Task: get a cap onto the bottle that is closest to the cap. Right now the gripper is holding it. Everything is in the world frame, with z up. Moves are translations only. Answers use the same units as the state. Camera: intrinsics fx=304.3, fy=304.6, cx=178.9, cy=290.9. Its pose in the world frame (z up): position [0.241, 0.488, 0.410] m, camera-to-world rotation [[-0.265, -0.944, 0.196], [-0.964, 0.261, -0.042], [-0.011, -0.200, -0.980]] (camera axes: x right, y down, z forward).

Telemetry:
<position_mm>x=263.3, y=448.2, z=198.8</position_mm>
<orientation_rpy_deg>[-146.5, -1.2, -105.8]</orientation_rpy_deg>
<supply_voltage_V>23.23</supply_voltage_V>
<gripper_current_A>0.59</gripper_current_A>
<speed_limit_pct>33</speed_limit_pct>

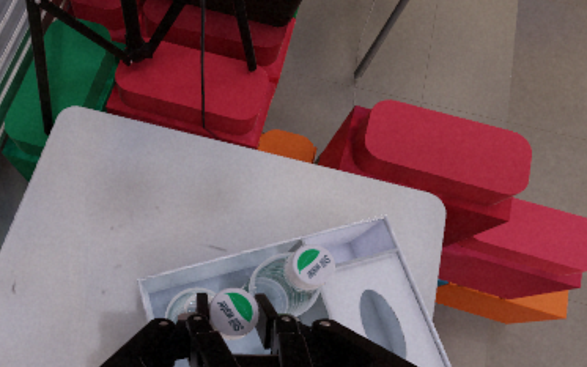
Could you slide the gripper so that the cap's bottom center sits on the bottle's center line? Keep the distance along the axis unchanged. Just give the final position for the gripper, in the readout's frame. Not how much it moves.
x=274.2, y=465.0, z=198.8
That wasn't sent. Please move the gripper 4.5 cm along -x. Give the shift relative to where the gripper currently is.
x=-45.0, y=0.0, z=0.0
